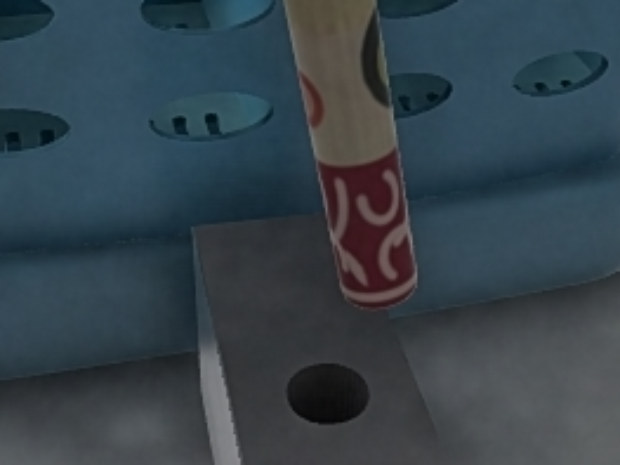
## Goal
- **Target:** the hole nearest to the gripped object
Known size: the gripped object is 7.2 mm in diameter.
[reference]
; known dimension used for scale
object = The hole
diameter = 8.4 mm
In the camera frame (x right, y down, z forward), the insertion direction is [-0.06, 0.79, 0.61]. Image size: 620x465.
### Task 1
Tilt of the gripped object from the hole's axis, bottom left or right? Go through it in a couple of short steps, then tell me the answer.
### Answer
Bottom at (380, 292)
20 mm back along its center line: (347, 98)
If it were straight, that would be at (398, 107)
The difference has a component of 51.3 px left
At about 12.03 px/mm, that's 51.3 / 12.03 = 4.3 mm
Its back end leans asin(4.3 / 20) = 12° that way, so its bottom points right
Answer: right

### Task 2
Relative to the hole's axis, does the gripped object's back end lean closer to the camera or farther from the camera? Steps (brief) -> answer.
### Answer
If it were straight, the gripped object would be seen about 50° from end-on
It's seen about 55° from end-on
Its back end leans 55 - 50 = 5° farther from the camera, so its bottom points closer to the camera
Answer: farther

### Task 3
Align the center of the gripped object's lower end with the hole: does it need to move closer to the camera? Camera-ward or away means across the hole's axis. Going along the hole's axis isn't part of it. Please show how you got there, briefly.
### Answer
Bottom at (380, 292), hole at (327, 392)
Gap along the axis ≈ 13.0 mm
Pushed straight in, it lands at (371, 388)
Its miss has a component of 7.5 px farther from the camera
Scale that way ≈ 7.15 px/mm
Offset = 7.5 / 7.15 = 1.0 mm
Answer: yes
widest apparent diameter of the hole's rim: 83 px
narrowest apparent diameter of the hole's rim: 61 px
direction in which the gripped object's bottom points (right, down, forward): [0.15, 0.84, 0.53]
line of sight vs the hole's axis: 44 deg
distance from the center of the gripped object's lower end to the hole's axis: 4.6 mm
